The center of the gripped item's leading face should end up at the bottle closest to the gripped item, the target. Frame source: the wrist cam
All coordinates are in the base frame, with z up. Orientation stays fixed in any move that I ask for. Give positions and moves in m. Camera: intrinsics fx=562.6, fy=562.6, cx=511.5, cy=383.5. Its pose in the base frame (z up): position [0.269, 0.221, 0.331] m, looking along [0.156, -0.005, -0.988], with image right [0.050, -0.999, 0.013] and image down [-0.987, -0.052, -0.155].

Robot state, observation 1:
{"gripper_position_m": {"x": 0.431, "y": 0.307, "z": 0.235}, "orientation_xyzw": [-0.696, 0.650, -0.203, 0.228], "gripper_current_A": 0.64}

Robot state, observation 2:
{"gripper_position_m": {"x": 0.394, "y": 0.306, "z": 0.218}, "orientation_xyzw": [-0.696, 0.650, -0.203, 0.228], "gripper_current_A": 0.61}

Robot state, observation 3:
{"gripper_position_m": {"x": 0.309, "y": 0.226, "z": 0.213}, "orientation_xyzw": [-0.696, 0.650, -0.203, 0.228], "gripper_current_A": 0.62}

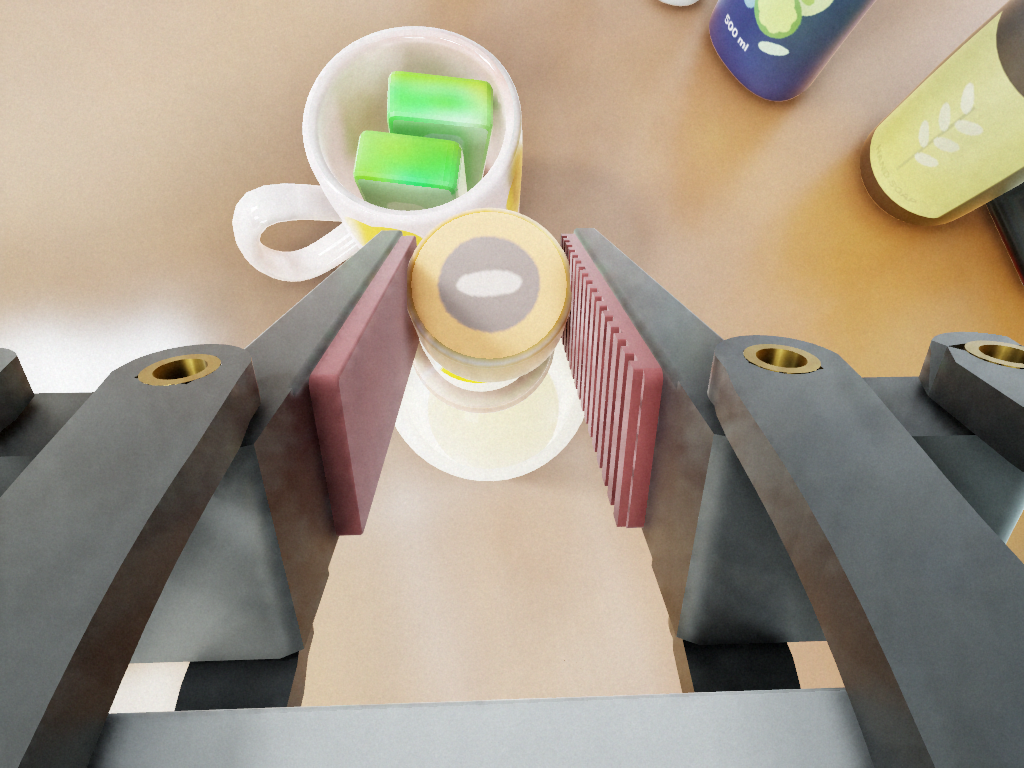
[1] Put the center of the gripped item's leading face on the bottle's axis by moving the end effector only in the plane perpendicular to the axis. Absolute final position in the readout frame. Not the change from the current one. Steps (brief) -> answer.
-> Now at {"x": 0.309, "y": 0.226, "z": 0.213}
Move by {"x": -0.003, "y": 0.002, "z": 0.000}
x: 0.309 - 0.003 = 0.306
y: 0.226 + 0.002 = 0.228
z: 0.213 + 0.000 = 0.213
So: {"x": 0.306, "y": 0.228, "z": 0.213}
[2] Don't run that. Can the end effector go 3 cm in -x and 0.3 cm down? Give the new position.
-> {"x": 0.279, "y": 0.226, "z": 0.210}
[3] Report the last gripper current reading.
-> 0.62 A
